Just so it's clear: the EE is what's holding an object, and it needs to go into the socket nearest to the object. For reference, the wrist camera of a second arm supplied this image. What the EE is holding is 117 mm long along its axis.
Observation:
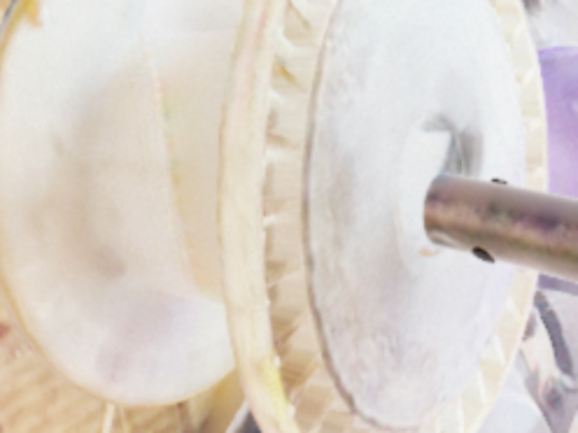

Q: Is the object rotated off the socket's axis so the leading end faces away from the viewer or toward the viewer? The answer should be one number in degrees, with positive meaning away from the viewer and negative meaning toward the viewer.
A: 3
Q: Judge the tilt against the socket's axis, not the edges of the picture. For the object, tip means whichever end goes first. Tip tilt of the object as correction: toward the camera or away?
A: As correction, the tip should be tilted 3° toward the camera.
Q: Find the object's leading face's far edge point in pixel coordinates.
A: (456, 210)
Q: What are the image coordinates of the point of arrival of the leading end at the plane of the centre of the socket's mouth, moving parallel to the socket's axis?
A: (426, 207)
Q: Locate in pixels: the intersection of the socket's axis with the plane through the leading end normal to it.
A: (446, 188)
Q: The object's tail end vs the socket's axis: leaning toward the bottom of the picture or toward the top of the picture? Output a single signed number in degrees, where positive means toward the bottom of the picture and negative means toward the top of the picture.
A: 4
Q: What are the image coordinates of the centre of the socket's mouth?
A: (433, 187)
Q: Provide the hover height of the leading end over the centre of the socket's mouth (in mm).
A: 3.5 mm
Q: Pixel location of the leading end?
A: (439, 208)
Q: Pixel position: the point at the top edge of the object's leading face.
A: (443, 172)
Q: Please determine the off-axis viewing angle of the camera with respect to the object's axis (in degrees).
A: 57°
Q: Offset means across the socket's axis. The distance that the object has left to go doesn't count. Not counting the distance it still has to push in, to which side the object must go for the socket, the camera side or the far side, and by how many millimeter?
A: To the far side, 2.5 mm.
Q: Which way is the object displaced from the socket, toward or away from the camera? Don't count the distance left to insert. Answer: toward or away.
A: toward
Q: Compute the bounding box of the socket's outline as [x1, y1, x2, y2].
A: [400, 115, 462, 257]
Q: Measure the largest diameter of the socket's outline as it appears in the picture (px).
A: 142 px
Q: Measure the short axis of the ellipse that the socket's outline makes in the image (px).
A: 61 px
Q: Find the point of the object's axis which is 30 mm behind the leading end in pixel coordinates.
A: (559, 236)
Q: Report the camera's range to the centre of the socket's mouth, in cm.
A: 24.4 cm
